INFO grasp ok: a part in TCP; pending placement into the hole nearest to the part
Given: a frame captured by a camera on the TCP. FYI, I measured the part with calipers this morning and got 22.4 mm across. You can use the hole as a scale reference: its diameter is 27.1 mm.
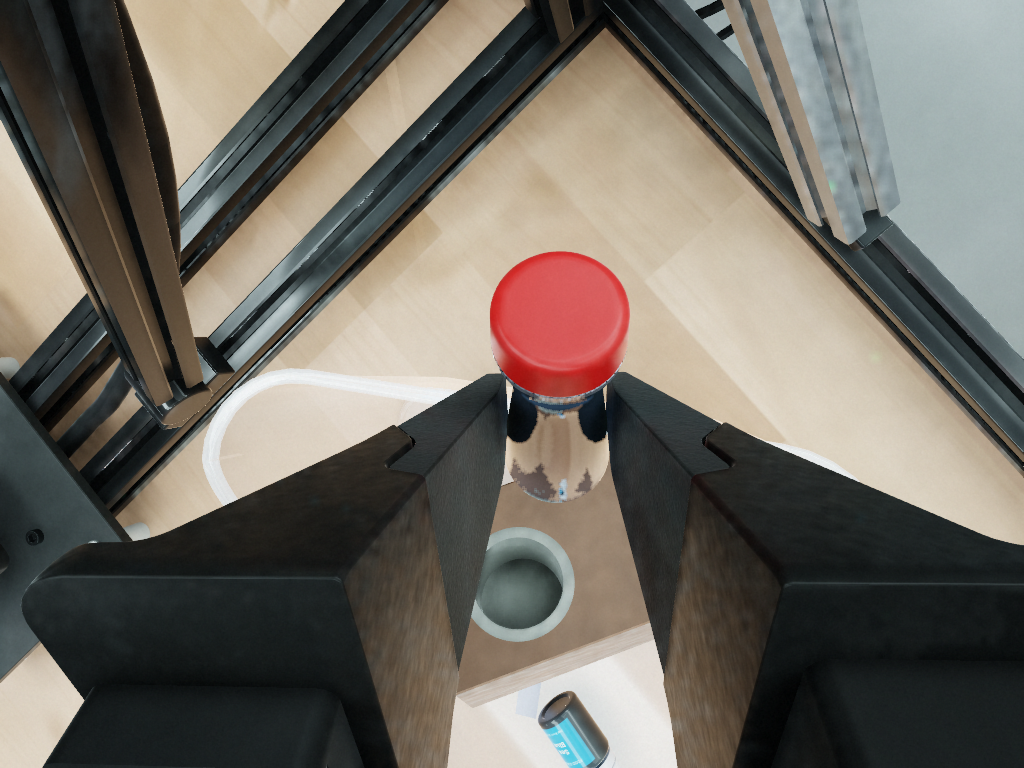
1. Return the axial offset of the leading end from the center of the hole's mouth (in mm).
67 mm
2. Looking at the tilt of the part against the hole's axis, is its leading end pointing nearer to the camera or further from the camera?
Further
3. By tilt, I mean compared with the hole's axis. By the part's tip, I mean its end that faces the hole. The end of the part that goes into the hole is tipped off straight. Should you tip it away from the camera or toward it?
toward
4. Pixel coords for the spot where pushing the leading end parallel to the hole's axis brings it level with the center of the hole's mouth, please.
(560, 548)
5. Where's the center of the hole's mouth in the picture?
(517, 581)
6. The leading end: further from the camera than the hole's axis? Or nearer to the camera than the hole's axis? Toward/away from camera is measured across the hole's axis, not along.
Further
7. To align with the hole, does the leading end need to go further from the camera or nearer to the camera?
Nearer
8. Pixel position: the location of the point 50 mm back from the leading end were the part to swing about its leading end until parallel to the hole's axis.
(550, 306)
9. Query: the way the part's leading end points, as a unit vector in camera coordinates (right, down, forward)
[0.06, 0.39, 0.92]
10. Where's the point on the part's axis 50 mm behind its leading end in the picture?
(558, 351)
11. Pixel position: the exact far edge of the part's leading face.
(548, 404)
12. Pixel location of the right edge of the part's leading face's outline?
(607, 445)
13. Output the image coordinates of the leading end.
(556, 452)
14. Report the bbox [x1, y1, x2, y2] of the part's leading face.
[504, 404, 608, 503]
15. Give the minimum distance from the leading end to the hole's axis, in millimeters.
16 mm
